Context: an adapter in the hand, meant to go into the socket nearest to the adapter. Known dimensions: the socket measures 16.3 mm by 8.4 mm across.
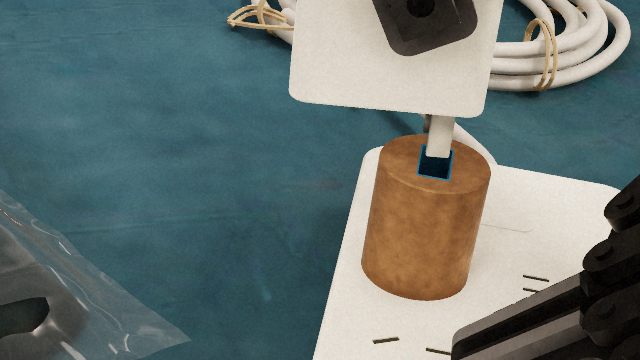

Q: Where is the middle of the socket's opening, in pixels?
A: (435, 162)
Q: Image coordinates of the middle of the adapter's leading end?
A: (435, 144)
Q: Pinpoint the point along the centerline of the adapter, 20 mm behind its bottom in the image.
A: (446, 78)
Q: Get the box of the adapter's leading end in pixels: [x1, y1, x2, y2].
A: [422, 130, 448, 159]
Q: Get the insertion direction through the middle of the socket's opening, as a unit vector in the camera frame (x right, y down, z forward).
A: [-0.13, 0.85, 0.51]
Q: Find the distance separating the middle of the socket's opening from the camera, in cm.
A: 35.3 cm
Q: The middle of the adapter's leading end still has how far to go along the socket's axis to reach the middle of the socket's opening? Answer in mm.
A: 6.5 mm
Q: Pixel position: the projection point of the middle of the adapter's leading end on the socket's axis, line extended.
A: (439, 141)
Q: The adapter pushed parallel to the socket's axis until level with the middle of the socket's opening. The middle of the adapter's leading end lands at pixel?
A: (431, 165)
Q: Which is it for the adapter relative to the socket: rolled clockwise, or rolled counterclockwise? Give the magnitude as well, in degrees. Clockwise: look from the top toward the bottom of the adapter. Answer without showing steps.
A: counterclockwise, 8°
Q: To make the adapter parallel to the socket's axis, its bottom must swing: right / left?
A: left
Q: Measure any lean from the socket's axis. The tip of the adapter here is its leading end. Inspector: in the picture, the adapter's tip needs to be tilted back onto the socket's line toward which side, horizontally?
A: Left
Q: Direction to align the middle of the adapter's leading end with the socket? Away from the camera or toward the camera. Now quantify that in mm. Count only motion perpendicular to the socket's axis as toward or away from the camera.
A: away, 2.3 mm
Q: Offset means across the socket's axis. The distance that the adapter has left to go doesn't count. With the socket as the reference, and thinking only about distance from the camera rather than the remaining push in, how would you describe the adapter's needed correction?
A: Further from the camera
